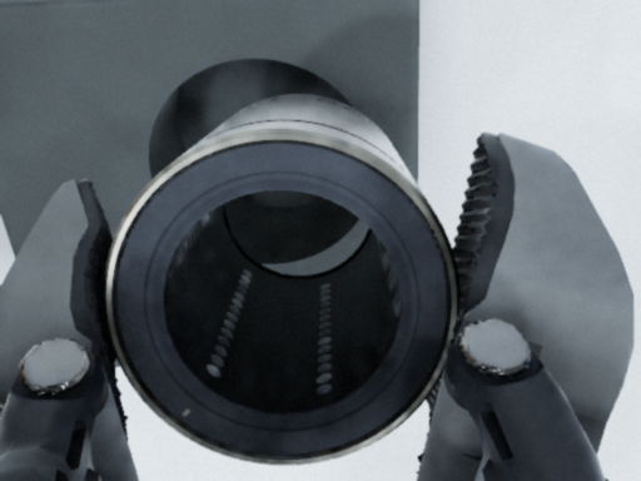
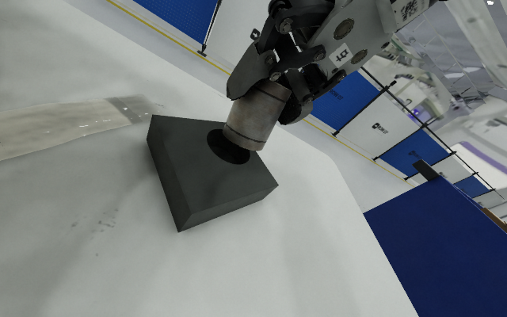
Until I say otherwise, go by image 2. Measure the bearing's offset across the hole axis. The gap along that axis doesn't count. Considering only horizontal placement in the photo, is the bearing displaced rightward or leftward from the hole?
It's displaced rightward.
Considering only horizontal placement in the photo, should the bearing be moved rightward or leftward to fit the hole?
It should be moved leftward.
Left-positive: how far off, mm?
-8.8 mm
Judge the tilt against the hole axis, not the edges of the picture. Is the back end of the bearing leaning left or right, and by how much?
Left, 11°
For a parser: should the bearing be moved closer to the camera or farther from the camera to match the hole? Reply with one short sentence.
It should be moved closer to the camera.
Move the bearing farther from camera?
No
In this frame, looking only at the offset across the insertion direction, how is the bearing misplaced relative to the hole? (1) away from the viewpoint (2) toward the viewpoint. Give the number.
1
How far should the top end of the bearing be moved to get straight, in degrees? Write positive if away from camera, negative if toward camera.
-13°
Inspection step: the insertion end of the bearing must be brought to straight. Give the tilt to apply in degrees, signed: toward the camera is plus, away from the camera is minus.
-13°
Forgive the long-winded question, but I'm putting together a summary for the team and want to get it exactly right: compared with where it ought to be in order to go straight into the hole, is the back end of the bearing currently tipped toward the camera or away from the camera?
Away
